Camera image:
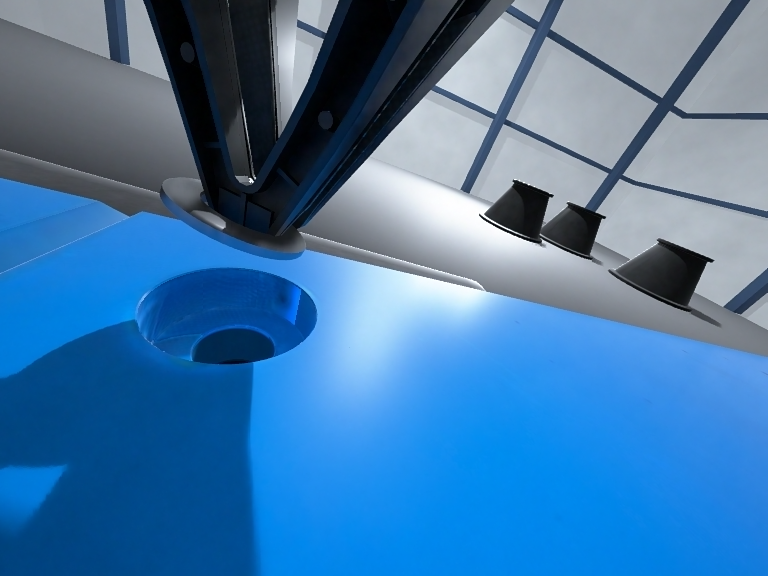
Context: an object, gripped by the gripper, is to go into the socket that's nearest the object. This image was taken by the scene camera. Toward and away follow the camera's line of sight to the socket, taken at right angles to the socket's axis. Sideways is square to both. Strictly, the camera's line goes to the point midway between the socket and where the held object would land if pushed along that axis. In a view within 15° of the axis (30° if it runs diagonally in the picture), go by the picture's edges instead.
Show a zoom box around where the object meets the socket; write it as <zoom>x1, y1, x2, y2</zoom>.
<zoom>30, 90, 370, 430</zoom>
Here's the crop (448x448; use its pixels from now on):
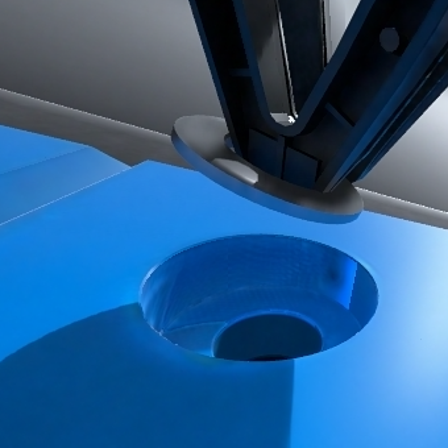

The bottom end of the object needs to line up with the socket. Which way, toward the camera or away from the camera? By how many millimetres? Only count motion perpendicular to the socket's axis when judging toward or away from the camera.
Toward, 1.9 mm

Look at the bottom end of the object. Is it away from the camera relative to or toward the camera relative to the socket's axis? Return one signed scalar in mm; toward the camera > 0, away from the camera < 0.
-1.9

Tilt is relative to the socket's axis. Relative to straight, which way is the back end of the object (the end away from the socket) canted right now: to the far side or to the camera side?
Far side

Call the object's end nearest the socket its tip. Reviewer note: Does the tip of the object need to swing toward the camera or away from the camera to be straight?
The tip needs to swing 1.8° away from the camera.

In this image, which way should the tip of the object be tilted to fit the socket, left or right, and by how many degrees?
Right, 16.9 degrees

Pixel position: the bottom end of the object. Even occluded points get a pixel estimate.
(277, 176)

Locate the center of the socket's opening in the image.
(275, 284)

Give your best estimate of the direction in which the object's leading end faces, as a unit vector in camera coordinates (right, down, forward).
[-0.53, 0.80, 0.28]

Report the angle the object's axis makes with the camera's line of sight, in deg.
71.4°

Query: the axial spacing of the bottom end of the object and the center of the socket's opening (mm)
21.8 mm

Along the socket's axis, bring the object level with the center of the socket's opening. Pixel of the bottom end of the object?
(271, 278)

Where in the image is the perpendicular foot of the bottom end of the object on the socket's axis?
(283, 181)
